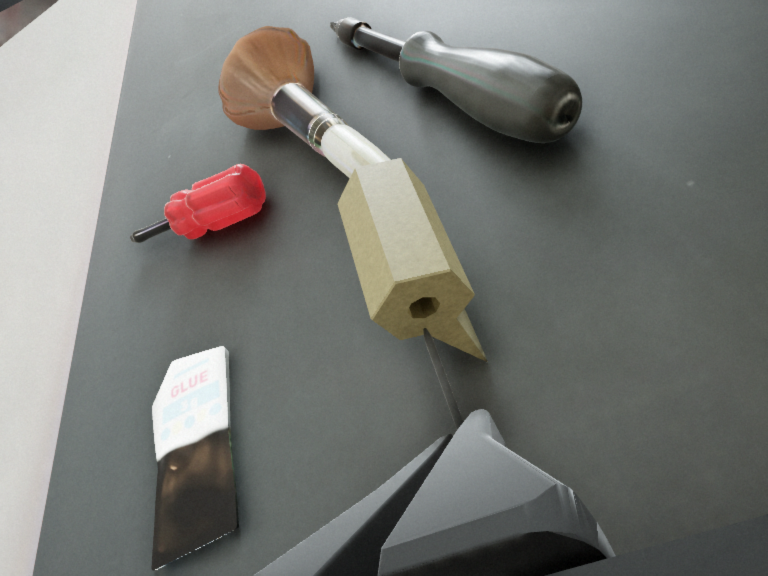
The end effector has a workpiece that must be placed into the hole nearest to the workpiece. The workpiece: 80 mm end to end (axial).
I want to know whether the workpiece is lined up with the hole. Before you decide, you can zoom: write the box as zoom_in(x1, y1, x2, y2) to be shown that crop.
zoom_in(310, 260, 500, 450)
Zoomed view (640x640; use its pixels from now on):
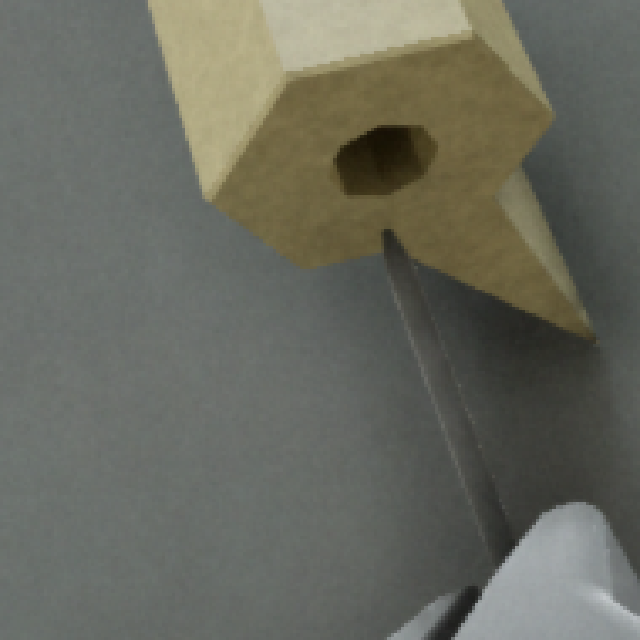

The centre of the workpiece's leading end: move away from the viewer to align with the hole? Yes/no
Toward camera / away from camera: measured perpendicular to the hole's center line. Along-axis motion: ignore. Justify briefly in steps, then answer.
Leading end at (386, 230), hole at (383, 161)
Gap along the axis ≈ 2.4 mm
Pushed straight in, it lands at (377, 205)
Its miss has a component of 39.2 px away from the viewer
Scale that way ≈ 7.95 px/mm
Offset = 39.2 / 7.95 = 4.9 mm
So: No

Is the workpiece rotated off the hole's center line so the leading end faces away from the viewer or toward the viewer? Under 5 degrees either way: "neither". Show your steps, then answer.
If it were straight, the workpiece would be seen about 56° from end-on
It's seen about 70° from end-on
Its rear end leans 70 - 56 = 14° away from the viewer, so its leading end points toward the viewer
So: Toward
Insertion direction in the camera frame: [-0.24, -0.73, 0.64]
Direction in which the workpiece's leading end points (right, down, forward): [-0.29, -0.86, 0.43]
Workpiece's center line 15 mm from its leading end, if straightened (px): (448, 400)
